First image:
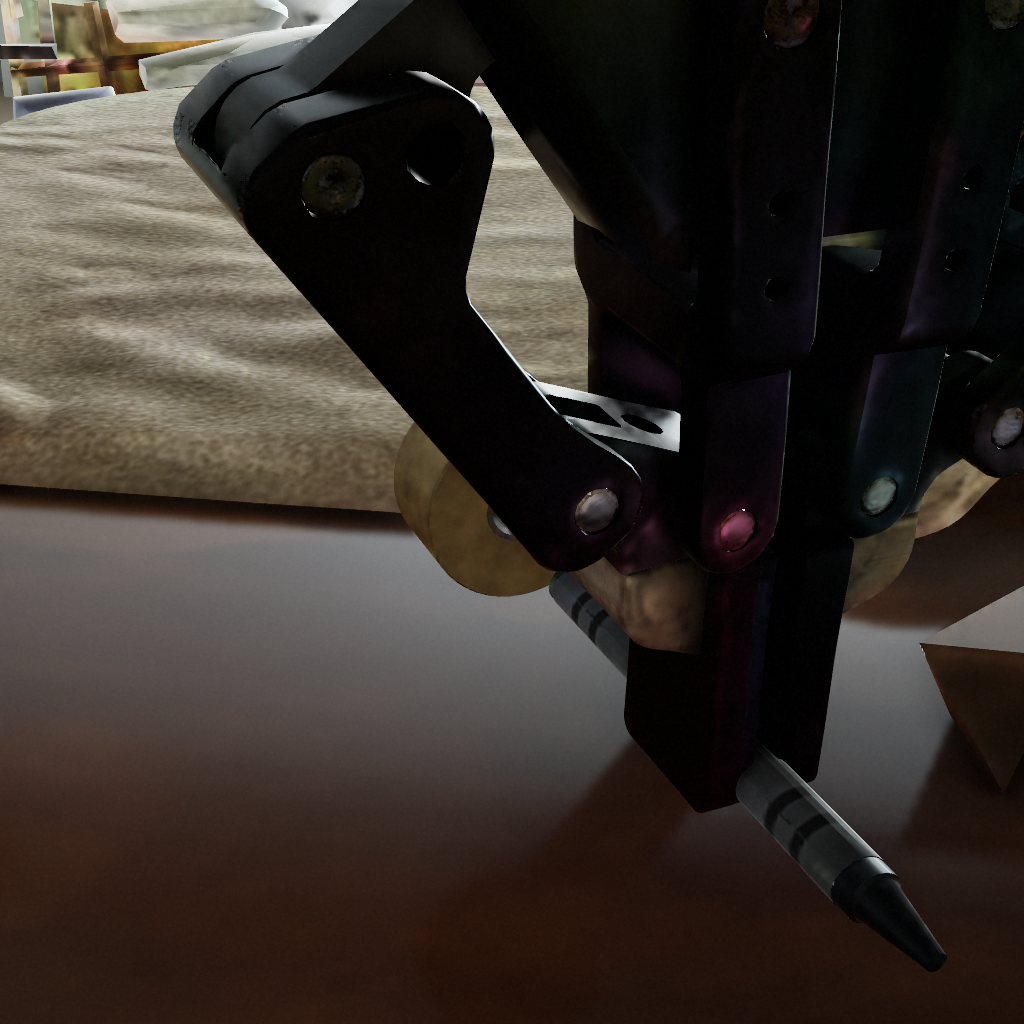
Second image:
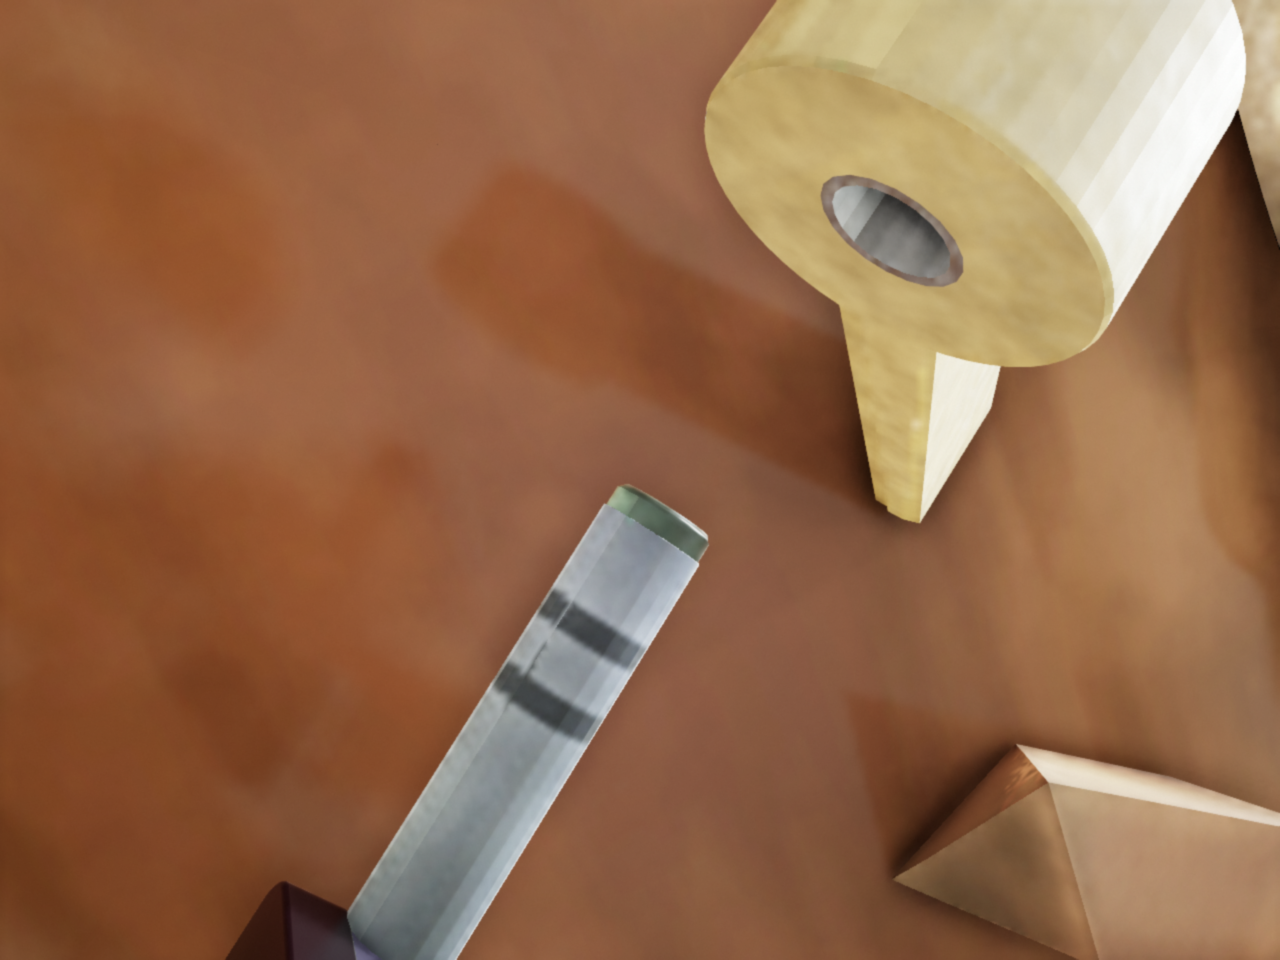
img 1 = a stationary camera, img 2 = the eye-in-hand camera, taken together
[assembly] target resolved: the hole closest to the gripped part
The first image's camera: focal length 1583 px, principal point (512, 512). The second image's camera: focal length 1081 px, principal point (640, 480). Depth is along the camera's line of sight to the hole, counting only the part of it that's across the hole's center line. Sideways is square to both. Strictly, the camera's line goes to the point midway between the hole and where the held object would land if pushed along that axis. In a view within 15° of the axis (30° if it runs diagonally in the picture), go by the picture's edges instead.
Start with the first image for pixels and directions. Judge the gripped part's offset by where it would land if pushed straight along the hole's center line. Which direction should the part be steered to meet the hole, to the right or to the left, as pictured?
It should be steered to the right.
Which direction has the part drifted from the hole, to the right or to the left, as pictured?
It has drifted to the left.
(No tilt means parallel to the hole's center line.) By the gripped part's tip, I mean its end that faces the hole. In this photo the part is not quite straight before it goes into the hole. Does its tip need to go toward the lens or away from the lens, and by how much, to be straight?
Away from the lens, 5°
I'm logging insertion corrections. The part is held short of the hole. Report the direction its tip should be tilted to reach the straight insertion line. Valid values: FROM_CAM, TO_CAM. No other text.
FROM_CAM
